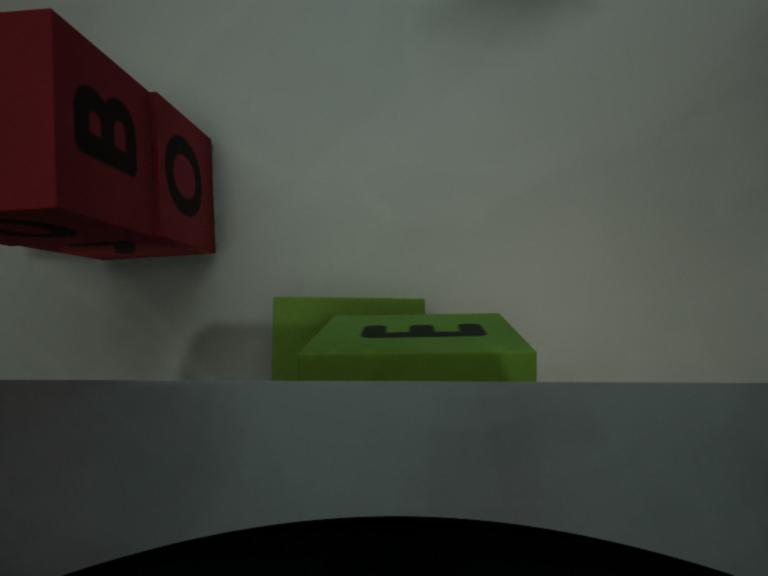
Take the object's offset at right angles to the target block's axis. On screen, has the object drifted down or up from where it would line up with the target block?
Down
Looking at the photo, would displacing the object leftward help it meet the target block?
Yes
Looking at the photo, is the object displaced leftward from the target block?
No
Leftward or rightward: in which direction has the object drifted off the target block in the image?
Rightward
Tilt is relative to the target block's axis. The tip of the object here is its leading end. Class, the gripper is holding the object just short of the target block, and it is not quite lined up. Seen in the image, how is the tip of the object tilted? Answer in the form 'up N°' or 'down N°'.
up 9°
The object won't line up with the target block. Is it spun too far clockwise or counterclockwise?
It's spun 2° too far counterclockwise.
